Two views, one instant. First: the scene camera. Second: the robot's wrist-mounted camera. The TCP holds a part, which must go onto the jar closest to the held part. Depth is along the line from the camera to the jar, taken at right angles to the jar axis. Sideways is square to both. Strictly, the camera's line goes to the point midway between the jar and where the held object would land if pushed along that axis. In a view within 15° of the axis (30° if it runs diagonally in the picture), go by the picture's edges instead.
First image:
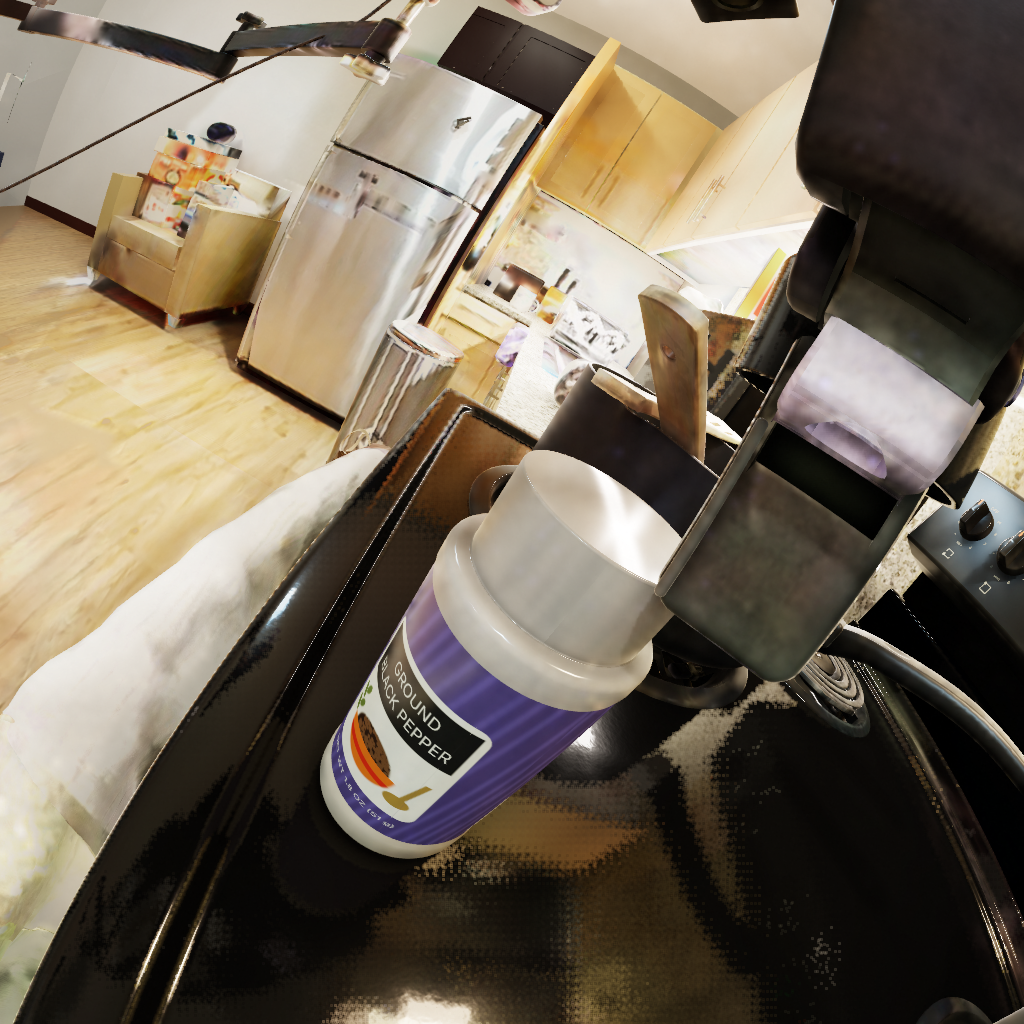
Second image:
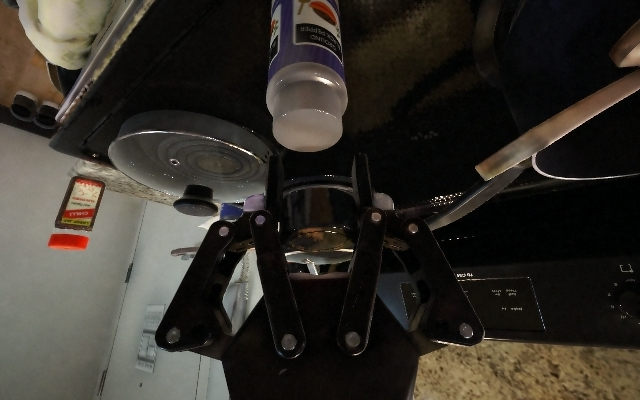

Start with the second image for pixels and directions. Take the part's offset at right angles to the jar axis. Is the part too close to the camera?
No.
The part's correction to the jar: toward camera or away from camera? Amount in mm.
Toward camera, 23.0 mm.
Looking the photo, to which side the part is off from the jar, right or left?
Right
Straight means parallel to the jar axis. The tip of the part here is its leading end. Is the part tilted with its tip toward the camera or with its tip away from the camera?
It's tilted 8° with its tip away from the camera.
